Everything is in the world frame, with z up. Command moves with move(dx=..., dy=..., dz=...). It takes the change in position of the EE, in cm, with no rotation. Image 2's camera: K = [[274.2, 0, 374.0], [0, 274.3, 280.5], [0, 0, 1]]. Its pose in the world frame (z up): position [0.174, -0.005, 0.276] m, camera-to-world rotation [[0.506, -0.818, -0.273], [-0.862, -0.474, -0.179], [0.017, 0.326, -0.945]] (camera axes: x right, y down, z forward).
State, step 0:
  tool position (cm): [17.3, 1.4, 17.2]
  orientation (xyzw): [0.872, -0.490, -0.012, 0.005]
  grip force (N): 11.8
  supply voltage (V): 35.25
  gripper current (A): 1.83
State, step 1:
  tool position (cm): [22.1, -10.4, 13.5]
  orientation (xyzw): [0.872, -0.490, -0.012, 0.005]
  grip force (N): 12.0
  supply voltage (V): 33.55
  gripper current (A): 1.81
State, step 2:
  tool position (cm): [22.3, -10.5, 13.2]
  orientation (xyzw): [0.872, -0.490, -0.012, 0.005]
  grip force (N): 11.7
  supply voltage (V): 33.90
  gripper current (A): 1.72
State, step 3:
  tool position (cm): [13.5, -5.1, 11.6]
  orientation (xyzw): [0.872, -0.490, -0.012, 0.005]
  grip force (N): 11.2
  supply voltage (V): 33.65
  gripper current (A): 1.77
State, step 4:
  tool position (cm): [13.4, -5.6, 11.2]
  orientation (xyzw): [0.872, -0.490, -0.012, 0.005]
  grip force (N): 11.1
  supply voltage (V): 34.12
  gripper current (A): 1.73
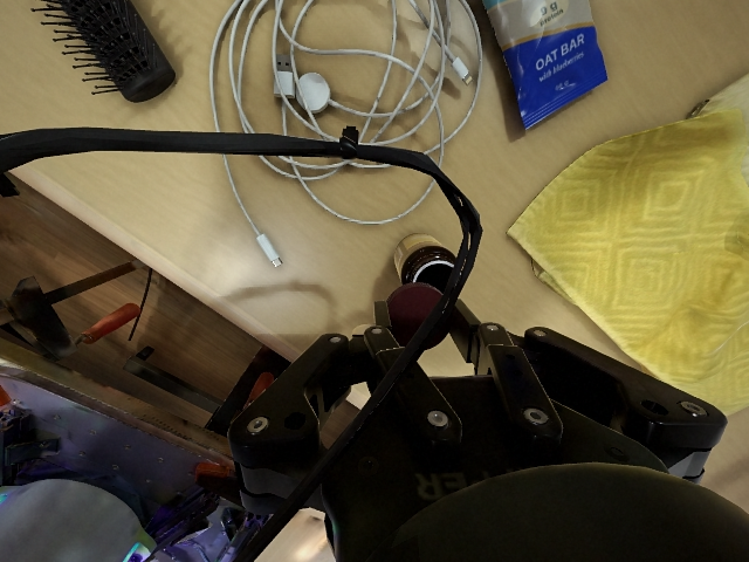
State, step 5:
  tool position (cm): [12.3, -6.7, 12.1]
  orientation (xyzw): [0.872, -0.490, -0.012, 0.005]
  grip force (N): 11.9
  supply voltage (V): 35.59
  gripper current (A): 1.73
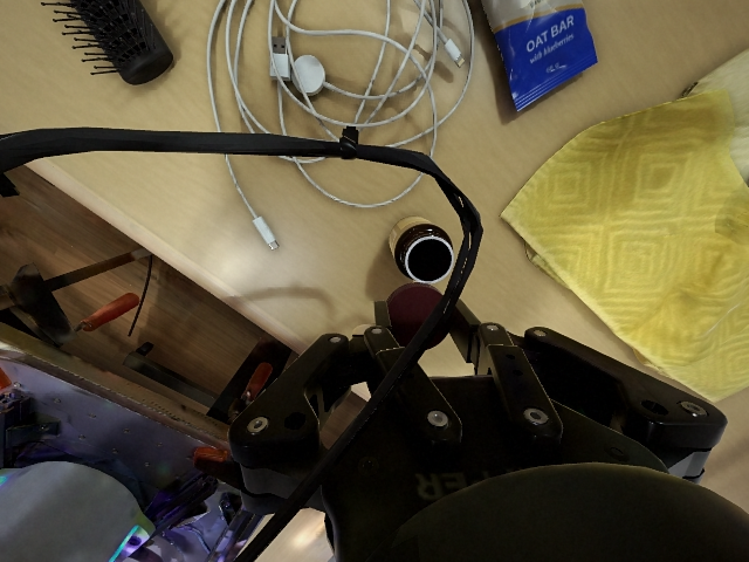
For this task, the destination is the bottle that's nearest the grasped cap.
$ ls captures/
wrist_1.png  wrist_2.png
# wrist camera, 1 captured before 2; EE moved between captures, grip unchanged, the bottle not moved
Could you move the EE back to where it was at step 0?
move(dx=5.0, dy=8.1, dz=5.1)
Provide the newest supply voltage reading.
35.59 V
